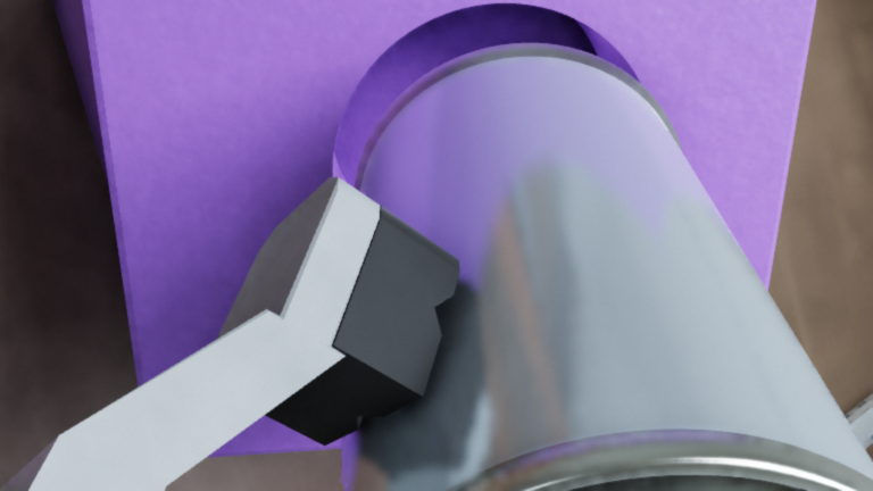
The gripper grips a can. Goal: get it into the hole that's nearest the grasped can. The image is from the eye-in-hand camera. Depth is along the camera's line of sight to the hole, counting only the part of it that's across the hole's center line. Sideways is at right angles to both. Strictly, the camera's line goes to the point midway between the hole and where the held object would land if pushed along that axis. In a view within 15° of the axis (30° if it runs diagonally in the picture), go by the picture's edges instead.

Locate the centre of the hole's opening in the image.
(497, 169)
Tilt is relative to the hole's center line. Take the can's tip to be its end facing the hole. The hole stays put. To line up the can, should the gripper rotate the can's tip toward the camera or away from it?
Rotate the tip 4° away from the camera.
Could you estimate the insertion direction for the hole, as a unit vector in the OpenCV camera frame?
[-0.12, -0.41, 0.91]
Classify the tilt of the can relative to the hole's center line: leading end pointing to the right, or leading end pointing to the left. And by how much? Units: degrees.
7° right
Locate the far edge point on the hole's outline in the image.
(564, 293)
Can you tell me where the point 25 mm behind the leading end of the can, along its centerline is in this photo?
(538, 283)
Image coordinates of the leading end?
(518, 200)
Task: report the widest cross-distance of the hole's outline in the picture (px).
329
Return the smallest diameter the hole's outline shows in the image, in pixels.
303
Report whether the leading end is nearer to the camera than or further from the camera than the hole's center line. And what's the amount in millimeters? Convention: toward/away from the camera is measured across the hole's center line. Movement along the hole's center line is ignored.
0.3 mm nearer
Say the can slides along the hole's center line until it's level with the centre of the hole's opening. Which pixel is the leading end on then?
(500, 166)
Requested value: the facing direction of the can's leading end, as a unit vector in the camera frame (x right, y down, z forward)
[-0.04, -0.51, 0.86]
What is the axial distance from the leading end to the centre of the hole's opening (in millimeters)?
16.8
